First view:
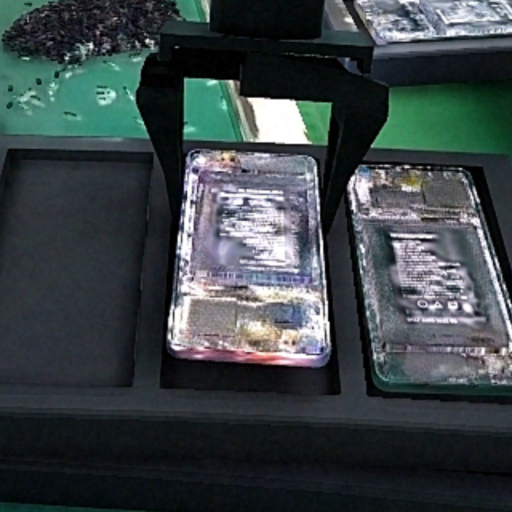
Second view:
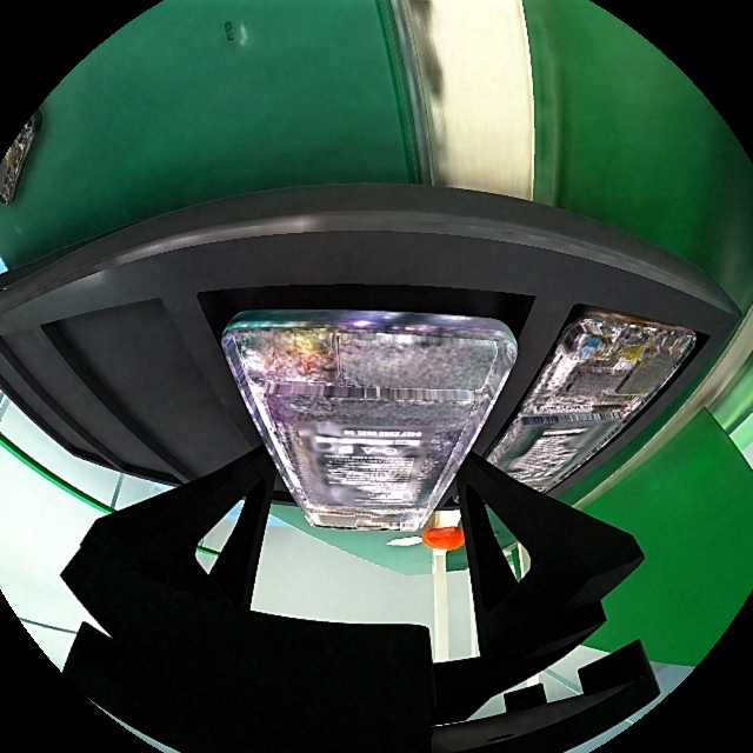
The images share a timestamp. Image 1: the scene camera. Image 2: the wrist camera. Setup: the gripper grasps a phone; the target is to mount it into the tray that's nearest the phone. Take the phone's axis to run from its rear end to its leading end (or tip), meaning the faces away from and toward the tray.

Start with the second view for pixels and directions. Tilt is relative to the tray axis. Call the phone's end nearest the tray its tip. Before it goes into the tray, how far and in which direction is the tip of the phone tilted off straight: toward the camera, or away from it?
3.7° away from the camera

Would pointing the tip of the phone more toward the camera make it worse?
No

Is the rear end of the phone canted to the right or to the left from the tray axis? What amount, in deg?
0.2° left

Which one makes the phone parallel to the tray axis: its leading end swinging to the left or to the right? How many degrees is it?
0.2° left

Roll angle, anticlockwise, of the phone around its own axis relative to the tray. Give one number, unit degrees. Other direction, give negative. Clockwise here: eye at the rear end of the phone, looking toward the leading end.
-1.4

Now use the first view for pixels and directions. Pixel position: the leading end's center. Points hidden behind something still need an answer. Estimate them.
(249, 250)

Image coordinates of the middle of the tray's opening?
(248, 259)

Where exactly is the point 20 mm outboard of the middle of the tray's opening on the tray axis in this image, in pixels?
(251, 230)

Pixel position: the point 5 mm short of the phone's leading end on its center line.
(250, 242)

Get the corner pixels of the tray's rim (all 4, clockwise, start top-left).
(175, 153), (318, 160), (342, 397), (156, 388)

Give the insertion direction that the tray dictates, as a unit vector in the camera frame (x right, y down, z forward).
[-0.04, 0.77, 0.64]

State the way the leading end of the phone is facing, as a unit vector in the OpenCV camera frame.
[-0.04, 0.81, 0.59]

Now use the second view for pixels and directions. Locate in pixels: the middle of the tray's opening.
(366, 456)

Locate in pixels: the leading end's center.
(366, 469)

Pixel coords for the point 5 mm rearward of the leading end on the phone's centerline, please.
(366, 479)

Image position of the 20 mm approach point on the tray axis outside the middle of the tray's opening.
(365, 497)

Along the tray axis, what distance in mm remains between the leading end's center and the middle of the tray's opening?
6.6 mm

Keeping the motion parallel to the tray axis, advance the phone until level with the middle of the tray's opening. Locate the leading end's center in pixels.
(367, 456)

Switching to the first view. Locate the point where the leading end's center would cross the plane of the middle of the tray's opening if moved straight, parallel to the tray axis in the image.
(248, 259)

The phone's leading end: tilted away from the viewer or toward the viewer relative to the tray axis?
Toward

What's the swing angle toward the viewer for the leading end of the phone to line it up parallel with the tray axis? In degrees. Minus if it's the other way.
-3.7
